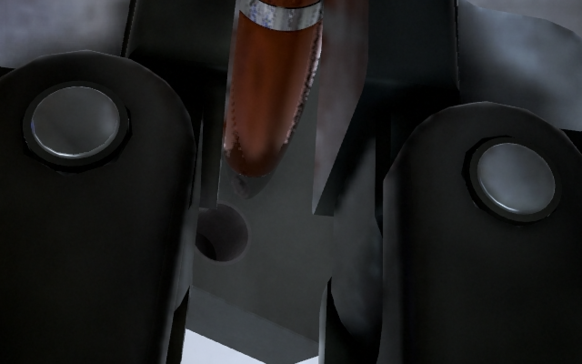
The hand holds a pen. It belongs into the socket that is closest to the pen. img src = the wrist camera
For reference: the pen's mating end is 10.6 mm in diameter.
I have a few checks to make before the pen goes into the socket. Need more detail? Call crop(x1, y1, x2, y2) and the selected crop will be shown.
crop(130, 90, 390, 350)
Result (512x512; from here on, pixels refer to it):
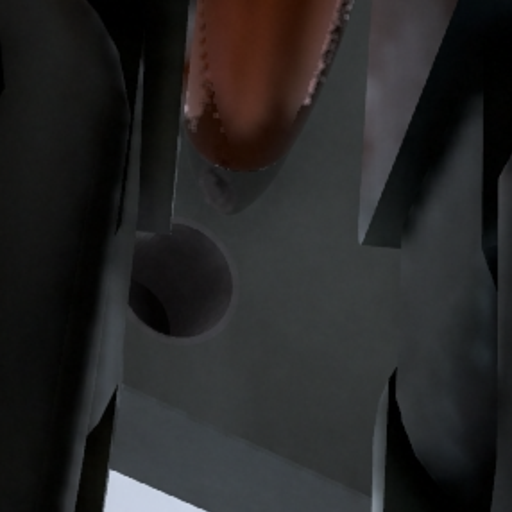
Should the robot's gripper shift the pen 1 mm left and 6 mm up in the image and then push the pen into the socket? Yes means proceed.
No. That move goes the wrong way. Swing the pen's tail end 19° right and 3° down in the image, pivoting on its leading end. Move the pen 1 mm left and 6 mm down in the image. Then push it straight in.
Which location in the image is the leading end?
(226, 199)
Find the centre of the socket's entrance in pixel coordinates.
(177, 279)
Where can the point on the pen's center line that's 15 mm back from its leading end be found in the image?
(242, 120)
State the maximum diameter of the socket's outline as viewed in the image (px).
120
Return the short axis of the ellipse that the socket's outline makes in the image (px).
106
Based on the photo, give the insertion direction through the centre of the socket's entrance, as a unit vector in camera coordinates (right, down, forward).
[-0.46, 0.37, 0.81]
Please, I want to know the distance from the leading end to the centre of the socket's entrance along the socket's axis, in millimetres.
9
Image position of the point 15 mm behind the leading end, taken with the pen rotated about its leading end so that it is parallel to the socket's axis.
(296, 136)
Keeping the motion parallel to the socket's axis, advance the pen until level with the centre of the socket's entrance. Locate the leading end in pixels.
(192, 229)
